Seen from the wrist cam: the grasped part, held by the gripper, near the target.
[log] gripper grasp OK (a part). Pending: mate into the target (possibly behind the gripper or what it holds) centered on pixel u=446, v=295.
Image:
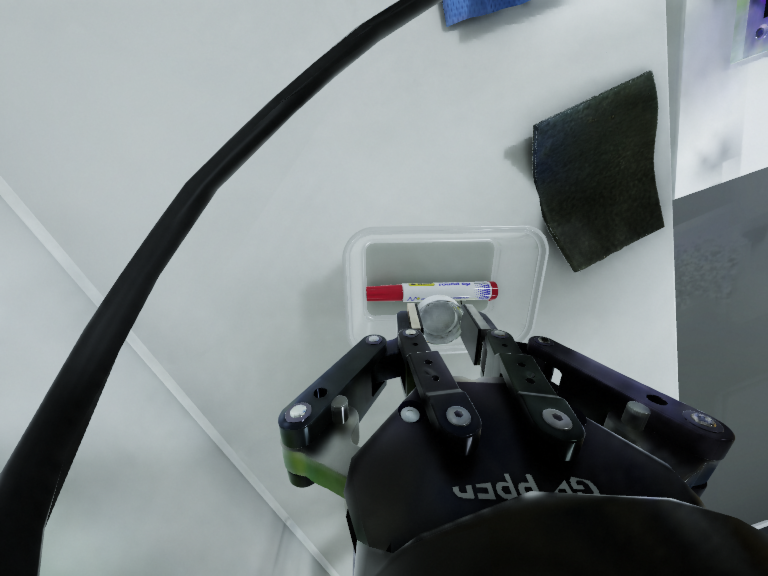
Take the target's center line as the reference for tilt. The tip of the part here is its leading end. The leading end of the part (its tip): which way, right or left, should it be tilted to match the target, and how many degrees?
Left, 7.0°
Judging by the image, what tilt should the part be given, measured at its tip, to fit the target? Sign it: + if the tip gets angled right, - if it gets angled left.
-7.0°
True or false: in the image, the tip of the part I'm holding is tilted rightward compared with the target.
True
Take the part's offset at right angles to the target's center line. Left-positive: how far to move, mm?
-22 mm
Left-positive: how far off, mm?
22 mm
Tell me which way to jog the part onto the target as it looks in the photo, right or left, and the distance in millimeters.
Right, 22 millimeters
